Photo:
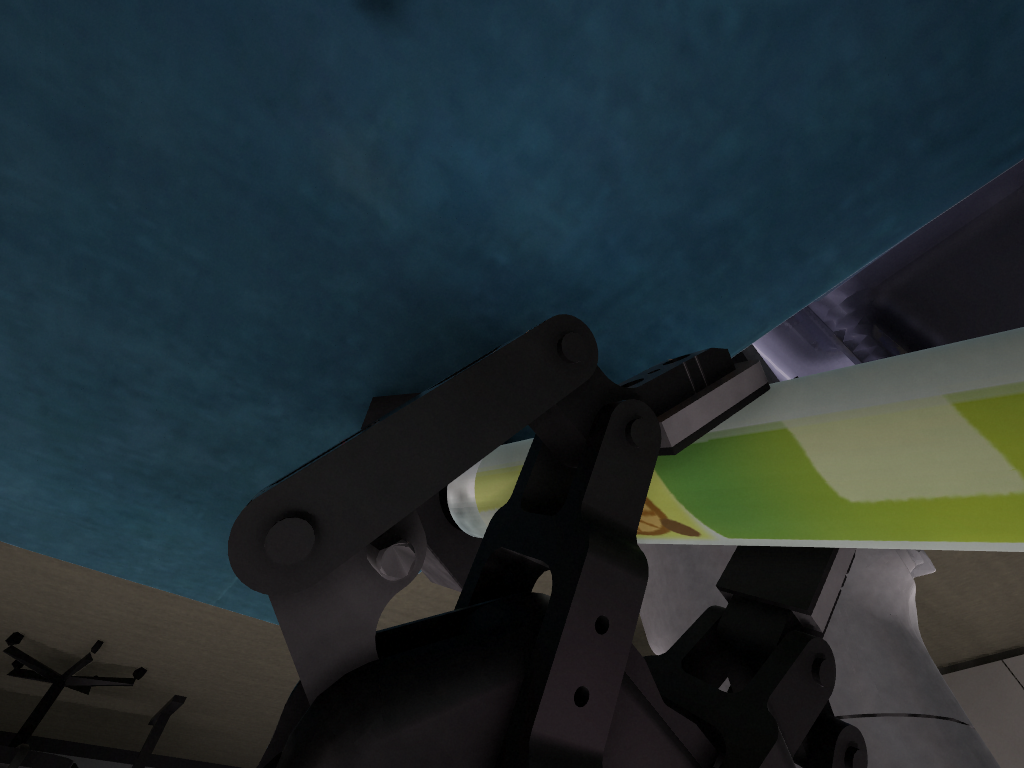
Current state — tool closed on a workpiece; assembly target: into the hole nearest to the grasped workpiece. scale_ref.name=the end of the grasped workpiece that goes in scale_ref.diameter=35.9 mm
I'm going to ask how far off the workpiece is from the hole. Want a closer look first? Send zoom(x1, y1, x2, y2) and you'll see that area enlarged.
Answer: zoom(370, 310, 810, 750)
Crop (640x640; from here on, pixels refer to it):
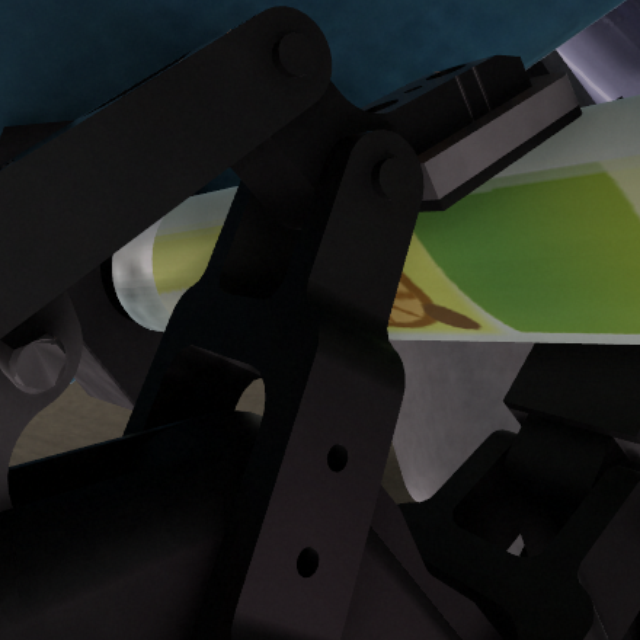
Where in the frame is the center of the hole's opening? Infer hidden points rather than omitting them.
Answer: (150, 264)
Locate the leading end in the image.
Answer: (159, 267)
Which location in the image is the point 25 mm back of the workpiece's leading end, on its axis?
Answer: (214, 261)
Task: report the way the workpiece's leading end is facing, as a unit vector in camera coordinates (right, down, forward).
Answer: [-0.64, 0.24, 0.73]
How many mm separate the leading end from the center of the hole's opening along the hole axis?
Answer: 17.8 mm
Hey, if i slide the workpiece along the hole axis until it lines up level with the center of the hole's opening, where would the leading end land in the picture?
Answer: (129, 267)
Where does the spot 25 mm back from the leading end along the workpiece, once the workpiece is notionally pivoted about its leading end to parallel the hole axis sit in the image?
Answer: (210, 267)
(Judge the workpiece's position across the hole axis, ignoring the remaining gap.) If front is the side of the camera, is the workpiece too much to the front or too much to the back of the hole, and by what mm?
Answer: Too much to the front, 7.8 mm.
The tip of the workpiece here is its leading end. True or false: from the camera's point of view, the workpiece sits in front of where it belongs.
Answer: True
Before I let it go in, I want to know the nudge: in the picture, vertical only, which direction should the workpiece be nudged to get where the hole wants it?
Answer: Up
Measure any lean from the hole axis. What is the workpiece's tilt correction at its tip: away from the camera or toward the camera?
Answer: The tip needs 3.4° away from the camera.
